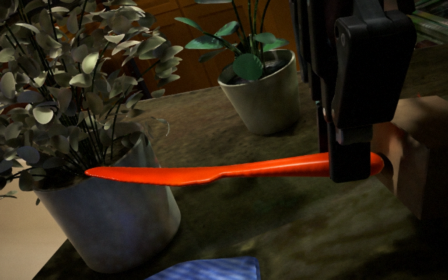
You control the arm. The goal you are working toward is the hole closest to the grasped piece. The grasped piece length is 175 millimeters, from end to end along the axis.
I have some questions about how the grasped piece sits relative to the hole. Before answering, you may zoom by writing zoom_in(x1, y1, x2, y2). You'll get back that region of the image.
zoom_in(230, 70, 400, 240)
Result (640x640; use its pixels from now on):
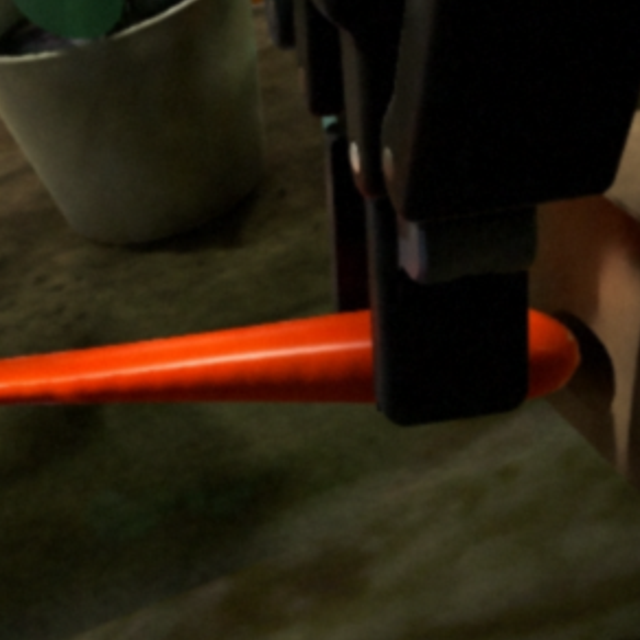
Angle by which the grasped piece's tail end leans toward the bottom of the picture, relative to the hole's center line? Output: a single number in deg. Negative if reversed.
-4
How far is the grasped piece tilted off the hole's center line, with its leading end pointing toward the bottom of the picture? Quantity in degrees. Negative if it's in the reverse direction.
4
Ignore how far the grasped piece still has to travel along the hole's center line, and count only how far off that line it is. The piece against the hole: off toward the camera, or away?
toward the camera
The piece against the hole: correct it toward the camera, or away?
away
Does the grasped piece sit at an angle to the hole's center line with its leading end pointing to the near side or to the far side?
Near side
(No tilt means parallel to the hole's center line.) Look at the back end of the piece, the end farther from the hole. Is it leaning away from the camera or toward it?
Away
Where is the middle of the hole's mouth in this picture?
(580, 360)
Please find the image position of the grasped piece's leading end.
(575, 347)
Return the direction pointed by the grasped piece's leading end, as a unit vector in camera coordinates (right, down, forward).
[1.00, -0.05, 0.08]
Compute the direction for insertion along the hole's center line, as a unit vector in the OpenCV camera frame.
[0.98, -0.11, 0.15]
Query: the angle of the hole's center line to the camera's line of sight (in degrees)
64°
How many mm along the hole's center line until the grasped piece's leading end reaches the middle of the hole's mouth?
2 mm
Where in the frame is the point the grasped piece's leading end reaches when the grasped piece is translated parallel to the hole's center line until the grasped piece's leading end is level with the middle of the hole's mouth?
(586, 346)
